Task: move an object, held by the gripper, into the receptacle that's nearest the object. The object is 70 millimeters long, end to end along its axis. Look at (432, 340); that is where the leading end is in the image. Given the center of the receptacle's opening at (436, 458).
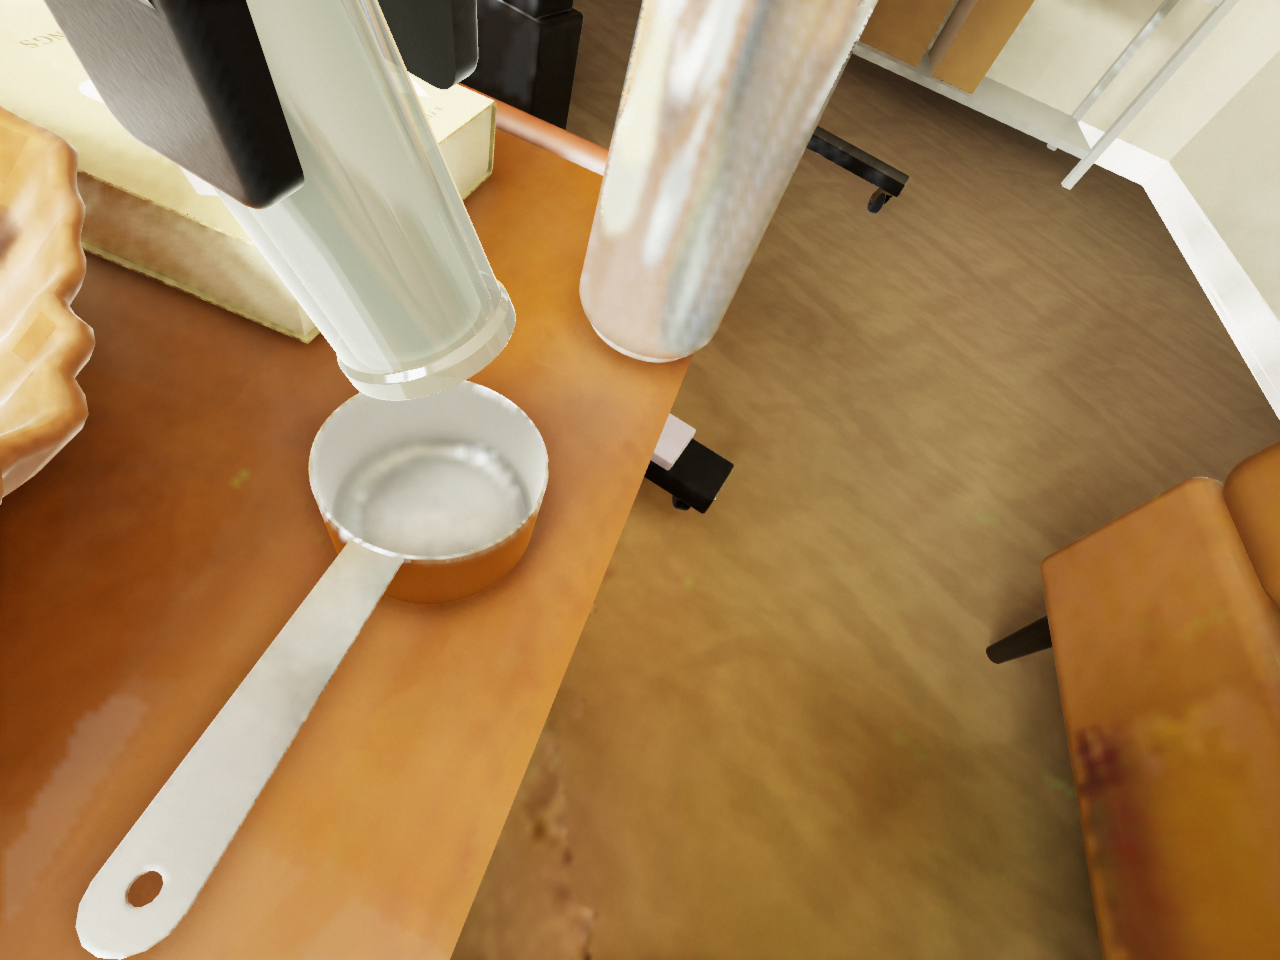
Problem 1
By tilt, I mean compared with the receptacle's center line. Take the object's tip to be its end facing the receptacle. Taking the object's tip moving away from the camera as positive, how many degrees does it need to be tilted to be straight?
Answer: 9°

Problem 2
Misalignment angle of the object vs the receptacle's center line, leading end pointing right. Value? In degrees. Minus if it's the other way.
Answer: 25

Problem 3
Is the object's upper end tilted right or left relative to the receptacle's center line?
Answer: Left

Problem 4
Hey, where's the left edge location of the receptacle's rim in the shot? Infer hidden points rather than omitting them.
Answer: (312, 459)

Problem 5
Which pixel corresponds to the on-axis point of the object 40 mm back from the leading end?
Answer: (298, 106)

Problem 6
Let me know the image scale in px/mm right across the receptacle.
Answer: 4.4

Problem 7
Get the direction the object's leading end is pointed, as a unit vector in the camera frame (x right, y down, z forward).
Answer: [0.18, 0.62, 0.77]

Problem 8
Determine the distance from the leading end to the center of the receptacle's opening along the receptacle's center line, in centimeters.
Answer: 3.80 cm

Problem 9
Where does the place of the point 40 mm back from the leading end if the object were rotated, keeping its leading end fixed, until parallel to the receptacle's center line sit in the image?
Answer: (428, 119)

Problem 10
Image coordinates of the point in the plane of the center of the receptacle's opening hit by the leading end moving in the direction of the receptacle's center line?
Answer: (435, 457)
